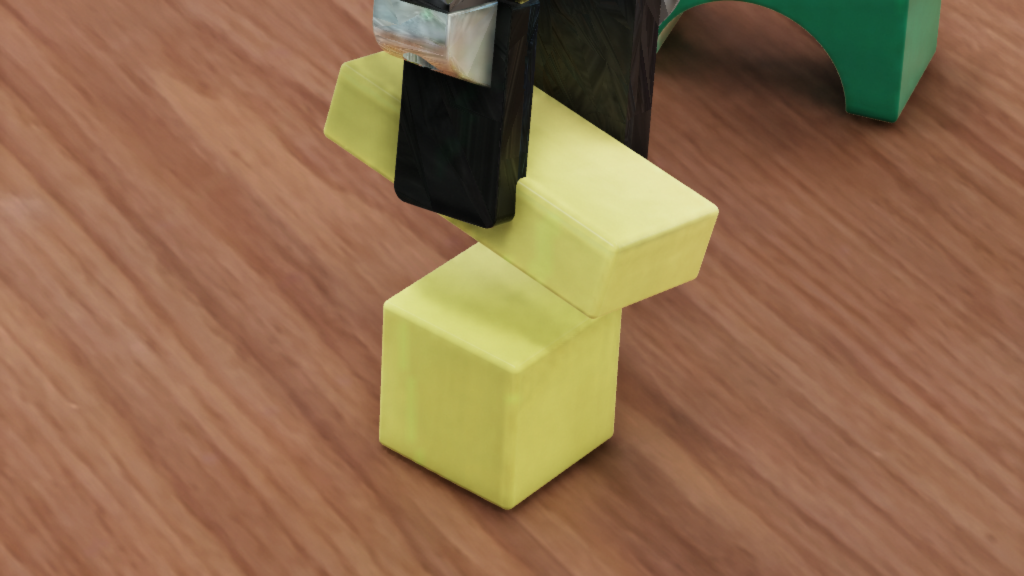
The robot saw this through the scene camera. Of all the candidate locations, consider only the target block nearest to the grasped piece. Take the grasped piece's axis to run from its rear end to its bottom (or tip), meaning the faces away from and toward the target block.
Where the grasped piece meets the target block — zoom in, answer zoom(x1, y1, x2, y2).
zoom(270, 30, 790, 550)
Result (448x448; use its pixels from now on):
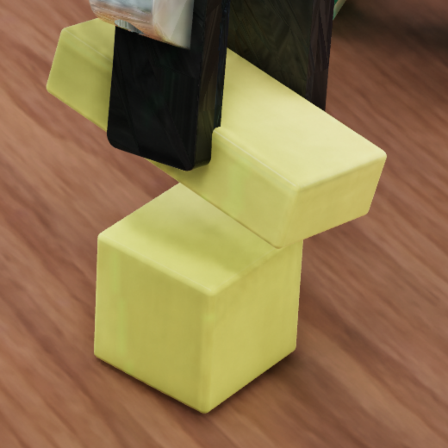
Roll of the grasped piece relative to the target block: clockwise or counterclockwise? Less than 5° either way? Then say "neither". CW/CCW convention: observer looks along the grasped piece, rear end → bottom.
neither
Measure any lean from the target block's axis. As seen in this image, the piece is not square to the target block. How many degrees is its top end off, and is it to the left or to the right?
14 degrees, to the right
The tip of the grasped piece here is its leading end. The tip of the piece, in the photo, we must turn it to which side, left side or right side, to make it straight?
right
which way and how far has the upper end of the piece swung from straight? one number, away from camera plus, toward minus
+5°
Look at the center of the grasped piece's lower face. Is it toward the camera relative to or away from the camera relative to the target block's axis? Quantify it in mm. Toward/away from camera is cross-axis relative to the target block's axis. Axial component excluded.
0.2 mm away
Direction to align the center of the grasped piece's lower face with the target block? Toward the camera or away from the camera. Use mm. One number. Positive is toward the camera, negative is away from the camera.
0.2
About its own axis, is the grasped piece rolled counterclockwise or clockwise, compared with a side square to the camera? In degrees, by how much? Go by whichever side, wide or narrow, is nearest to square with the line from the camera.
31° clockwise
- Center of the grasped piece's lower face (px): (204, 153)
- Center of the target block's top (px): (201, 230)
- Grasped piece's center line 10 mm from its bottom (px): (219, 108)
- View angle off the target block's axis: 54°
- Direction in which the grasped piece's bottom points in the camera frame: [-0.28, 0.83, 0.49]
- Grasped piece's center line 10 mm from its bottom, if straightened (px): (207, 109)
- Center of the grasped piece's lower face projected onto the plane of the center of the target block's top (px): (201, 230)
